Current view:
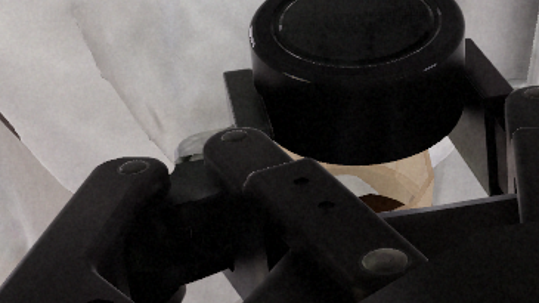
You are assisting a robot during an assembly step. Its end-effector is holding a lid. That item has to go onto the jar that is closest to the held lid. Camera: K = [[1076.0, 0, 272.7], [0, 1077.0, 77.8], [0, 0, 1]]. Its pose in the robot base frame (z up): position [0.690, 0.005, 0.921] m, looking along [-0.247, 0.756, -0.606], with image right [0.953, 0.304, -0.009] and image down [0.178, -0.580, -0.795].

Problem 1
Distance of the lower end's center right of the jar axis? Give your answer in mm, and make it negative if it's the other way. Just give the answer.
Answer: 0.9
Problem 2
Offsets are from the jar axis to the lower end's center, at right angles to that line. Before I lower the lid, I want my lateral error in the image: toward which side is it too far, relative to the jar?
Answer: The right.
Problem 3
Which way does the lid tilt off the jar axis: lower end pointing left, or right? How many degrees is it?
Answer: 4° right
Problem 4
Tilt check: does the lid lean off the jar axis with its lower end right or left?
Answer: Right
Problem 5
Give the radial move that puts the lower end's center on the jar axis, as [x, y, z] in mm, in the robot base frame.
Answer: [-2.4, 6.8, 0.0]
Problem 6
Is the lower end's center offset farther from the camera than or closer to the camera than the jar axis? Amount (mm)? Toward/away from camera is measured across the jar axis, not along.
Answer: 7.1 mm closer
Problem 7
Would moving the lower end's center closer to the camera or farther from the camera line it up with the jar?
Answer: Farther
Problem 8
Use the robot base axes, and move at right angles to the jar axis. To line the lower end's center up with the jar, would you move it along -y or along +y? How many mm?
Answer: 6.8 mm +y
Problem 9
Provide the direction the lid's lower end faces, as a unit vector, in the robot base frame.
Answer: [0.09, -0.03, -1.00]
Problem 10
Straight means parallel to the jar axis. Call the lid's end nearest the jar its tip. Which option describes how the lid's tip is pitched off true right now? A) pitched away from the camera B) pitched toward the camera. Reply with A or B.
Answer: B
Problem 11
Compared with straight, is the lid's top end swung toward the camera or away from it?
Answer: The top end is swung away from the camera.
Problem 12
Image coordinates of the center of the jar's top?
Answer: (352, 164)
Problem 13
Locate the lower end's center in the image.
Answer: (359, 101)
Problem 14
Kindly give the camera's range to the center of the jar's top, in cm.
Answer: 25.1 cm
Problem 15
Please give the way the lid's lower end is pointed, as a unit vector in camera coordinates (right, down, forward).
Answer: [0.08, 0.82, 0.56]
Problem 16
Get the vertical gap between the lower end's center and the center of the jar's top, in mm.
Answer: 24.6
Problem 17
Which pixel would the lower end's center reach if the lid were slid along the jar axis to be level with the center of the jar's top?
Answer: (355, 185)
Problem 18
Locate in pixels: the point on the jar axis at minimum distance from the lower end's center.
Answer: (356, 80)
